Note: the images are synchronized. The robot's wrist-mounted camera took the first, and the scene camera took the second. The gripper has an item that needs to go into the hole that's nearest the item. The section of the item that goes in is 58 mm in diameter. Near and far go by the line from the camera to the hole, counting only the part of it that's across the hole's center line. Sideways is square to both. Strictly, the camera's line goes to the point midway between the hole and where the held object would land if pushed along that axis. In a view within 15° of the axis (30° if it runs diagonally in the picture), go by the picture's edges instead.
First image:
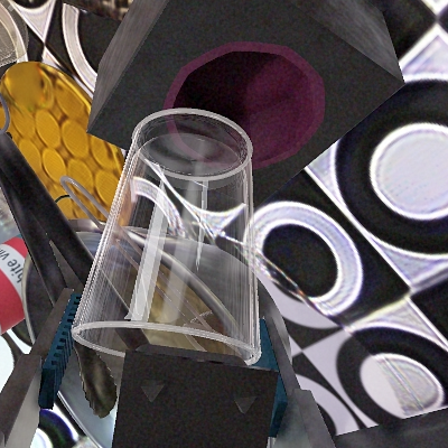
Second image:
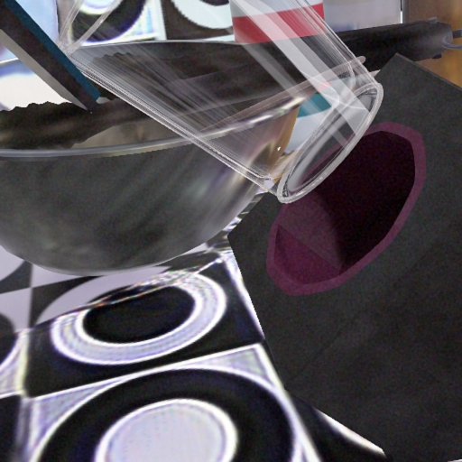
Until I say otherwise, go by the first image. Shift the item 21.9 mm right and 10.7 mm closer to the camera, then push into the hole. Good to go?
Not yet. Swing the item's rear end 6° right and 12° closer to the camera, pivoting on its leading end. Then make that move, and guide it straight in.
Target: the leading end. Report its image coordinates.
x=192, y=146
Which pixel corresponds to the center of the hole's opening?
x=243, y=114
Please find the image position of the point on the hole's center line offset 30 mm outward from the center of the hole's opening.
x=246, y=168
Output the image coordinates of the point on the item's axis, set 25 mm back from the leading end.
x=185, y=197
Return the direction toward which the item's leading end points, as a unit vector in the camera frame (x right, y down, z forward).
[0.12, -0.93, 0.34]
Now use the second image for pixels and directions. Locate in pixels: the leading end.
x=329, y=144
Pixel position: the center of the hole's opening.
x=339, y=205
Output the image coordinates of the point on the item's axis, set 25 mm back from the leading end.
x=274, y=97
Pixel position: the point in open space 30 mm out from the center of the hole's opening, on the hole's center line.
x=274, y=151
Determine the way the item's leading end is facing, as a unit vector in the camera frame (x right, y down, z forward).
[0.77, 0.60, 0.22]
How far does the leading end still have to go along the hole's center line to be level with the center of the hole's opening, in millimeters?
6.5 mm
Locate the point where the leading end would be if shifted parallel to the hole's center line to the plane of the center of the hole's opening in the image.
x=342, y=155
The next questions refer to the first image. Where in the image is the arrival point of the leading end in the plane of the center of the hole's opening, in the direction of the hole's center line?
x=192, y=136
